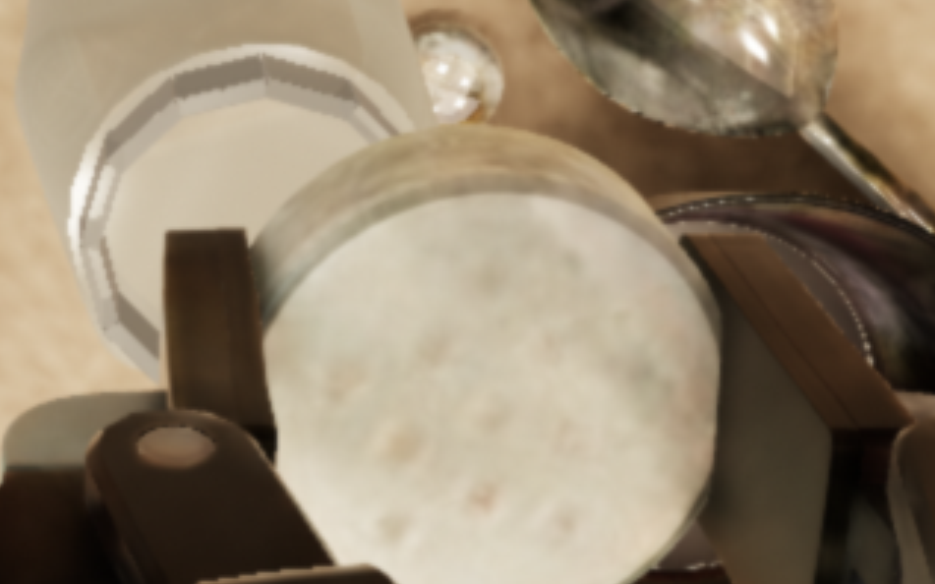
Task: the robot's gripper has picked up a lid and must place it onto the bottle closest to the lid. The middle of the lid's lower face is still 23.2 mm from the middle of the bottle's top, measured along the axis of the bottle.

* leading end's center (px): (451, 341)
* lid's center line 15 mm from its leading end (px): (483, 415)
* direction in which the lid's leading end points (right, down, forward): [-0.01, -0.30, 0.95]
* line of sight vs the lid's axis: 25°
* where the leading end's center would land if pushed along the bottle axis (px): (413, 248)
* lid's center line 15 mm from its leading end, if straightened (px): (481, 416)
